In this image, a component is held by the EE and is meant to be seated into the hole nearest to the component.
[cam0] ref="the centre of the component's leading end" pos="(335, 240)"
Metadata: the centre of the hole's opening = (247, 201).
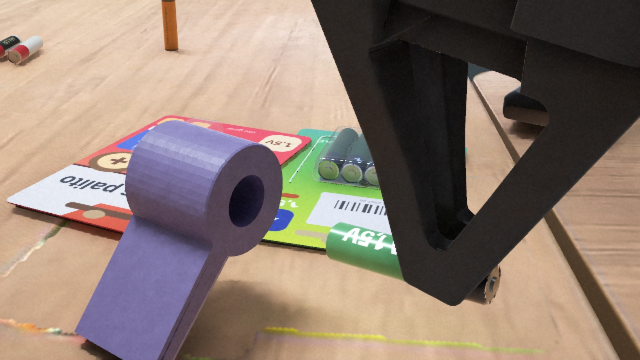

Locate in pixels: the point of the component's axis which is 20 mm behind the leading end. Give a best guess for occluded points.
(402, 259)
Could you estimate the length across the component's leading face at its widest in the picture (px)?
39
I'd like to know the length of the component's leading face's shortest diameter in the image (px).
20
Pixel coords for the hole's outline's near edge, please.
(231, 195)
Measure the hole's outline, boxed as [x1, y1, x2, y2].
[228, 174, 264, 227]
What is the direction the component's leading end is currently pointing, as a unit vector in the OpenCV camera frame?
[-0.82, -0.18, 0.55]
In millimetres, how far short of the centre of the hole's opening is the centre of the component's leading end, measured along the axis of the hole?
35 mm
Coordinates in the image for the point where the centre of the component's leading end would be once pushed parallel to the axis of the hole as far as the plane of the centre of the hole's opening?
(236, 205)
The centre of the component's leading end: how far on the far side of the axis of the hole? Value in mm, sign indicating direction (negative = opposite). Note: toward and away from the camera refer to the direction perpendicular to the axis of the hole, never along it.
-4
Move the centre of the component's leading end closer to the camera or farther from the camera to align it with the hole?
farther
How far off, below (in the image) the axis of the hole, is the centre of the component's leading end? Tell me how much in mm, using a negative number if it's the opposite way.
2
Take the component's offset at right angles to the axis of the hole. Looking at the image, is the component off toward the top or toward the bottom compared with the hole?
It's off toward the bottom of the image.
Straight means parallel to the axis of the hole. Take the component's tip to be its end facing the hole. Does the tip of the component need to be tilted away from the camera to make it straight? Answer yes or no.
no
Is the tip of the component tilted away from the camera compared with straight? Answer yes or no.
yes
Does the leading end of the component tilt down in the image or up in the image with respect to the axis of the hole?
down
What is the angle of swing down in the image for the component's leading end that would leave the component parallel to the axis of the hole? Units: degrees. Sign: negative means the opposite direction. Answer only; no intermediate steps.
-4
